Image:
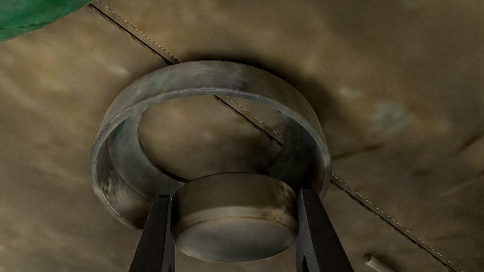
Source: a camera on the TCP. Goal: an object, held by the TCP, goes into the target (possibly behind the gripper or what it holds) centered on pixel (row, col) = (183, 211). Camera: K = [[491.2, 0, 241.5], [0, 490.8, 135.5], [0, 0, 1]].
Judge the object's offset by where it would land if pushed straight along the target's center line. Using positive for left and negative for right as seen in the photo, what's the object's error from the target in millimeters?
-6 mm
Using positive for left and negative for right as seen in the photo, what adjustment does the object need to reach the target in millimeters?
+6 mm
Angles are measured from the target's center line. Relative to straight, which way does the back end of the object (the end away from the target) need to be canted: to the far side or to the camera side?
Camera side
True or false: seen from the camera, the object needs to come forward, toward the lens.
True
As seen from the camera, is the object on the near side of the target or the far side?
far
